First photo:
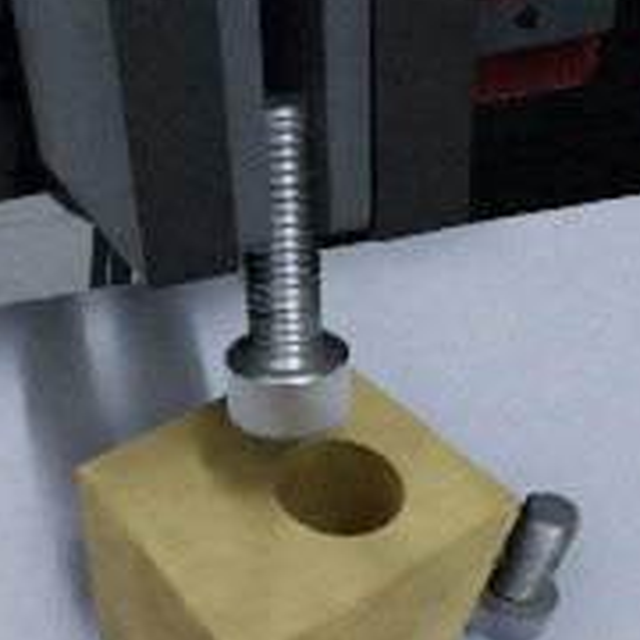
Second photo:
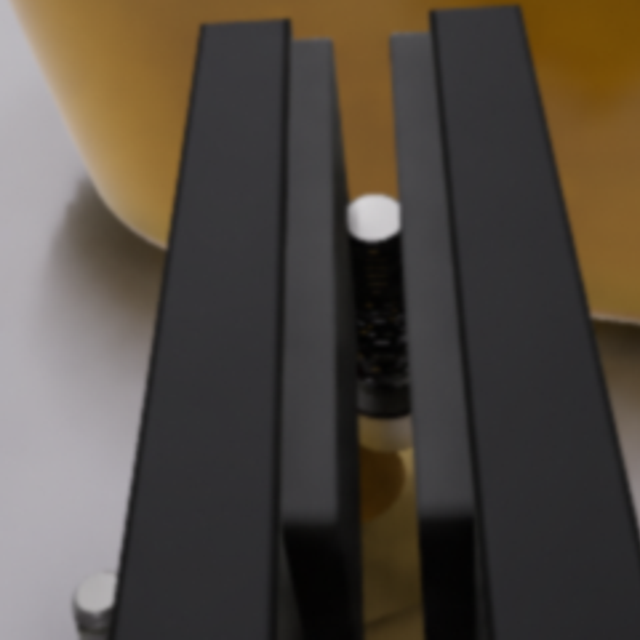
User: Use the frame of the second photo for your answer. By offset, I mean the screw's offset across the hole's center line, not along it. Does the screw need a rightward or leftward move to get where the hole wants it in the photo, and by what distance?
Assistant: Leftward, 5.0 mm

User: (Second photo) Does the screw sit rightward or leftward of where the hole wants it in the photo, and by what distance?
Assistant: Rightward, 5.0 mm

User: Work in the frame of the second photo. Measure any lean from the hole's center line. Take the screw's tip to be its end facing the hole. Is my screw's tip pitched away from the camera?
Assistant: Yes.

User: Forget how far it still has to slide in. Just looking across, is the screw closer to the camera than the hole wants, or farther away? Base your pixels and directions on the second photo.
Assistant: closer
